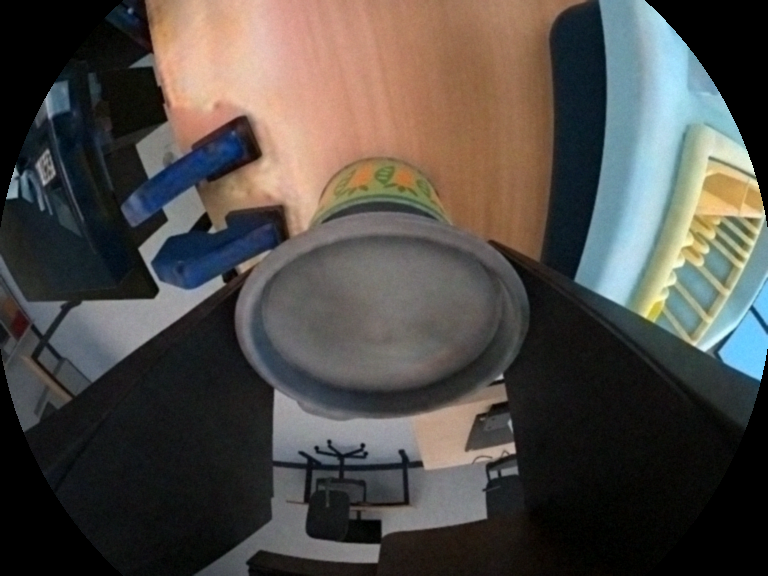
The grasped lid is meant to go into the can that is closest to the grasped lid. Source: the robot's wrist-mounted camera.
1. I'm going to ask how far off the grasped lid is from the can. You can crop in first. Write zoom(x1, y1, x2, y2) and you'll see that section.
zoom(130, 0, 560, 430)
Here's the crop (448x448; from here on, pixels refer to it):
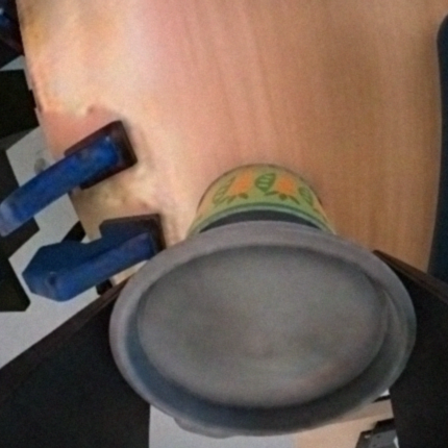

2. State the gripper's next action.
Move the grasped lid 12 mm away from the camera. Then guide it straight in.
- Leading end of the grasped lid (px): (263, 341)
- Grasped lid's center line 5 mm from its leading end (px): (263, 358)
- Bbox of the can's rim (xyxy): [175, 211, 347, 348]
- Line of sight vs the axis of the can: 38.6°
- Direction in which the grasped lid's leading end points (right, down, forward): [-0.03, -0.63, 0.78]
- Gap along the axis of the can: 33 mm
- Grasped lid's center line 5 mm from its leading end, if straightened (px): (263, 358)
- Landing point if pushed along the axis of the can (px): (261, 263)
